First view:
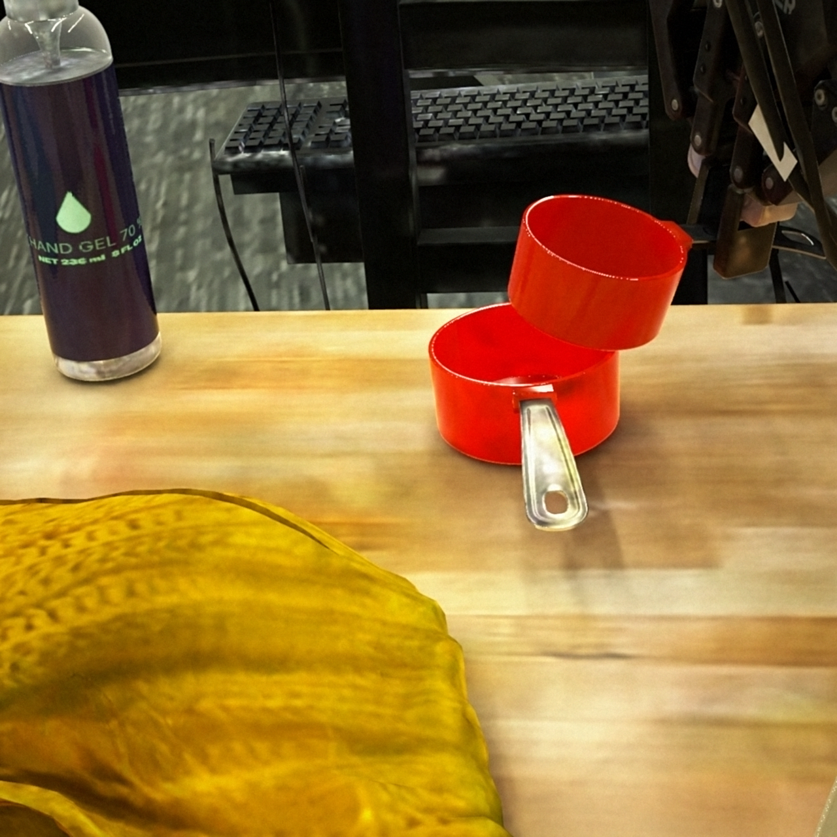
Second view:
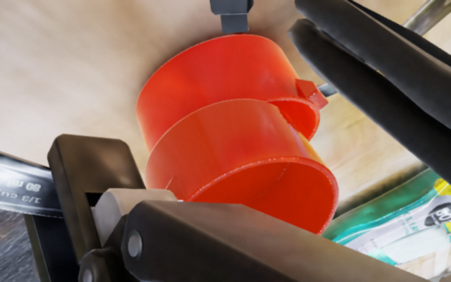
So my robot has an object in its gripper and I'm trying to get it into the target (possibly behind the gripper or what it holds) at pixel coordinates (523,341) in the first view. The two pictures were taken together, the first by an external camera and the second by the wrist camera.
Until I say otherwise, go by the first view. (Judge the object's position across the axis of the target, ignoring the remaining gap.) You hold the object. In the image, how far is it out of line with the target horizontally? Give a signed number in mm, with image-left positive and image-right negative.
-23.5 mm

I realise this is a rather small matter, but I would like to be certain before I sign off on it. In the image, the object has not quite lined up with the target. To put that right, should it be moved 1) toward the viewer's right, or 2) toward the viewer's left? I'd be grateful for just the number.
2

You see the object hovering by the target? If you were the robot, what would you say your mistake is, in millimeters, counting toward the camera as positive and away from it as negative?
-3.2 mm

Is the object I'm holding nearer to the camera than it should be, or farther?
It's farther than it should be.

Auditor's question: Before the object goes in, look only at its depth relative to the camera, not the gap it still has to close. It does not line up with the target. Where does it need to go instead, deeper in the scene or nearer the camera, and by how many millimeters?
Nearer the camera, 3.2 mm

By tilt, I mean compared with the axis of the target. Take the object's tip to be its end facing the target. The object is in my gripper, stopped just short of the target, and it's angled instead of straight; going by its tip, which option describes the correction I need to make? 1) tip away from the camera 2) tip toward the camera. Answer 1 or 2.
2

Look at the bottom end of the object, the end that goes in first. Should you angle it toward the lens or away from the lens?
toward

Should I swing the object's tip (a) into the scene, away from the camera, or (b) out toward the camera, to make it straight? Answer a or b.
b

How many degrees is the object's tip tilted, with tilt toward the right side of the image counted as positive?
-16°

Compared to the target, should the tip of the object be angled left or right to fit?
Right.

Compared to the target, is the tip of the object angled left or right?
Left.
